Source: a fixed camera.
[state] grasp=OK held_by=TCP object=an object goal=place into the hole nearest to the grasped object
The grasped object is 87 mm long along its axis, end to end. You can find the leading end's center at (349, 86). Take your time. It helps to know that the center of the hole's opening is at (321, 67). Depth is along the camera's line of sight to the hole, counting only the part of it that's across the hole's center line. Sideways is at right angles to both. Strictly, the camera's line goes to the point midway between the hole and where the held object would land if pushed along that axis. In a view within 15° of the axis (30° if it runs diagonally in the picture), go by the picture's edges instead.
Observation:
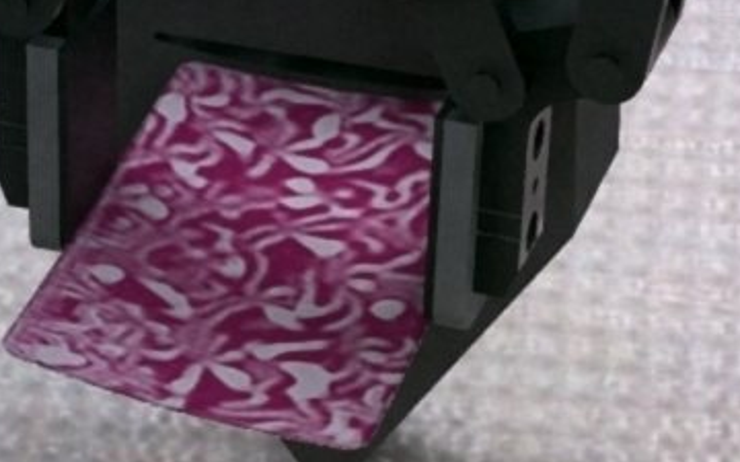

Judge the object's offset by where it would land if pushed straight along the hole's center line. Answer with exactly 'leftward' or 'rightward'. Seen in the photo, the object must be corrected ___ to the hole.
leftward
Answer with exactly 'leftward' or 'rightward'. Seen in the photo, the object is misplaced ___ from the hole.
rightward
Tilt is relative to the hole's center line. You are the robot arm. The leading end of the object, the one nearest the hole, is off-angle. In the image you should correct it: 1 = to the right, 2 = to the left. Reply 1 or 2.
1
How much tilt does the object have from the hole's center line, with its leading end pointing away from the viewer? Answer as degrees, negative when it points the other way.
-5
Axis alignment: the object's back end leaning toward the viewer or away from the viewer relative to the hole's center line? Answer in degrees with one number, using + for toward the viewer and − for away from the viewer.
-5
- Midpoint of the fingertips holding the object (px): (266, 250)
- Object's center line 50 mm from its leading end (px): (256, 265)
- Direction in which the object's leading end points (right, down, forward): [0.26, -0.59, 0.76]
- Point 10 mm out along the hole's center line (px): (302, 96)
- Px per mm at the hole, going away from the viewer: 5.0
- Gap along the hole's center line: 3.2 mm
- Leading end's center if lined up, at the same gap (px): (315, 76)
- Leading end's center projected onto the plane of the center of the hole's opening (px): (355, 77)
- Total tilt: 6 degrees
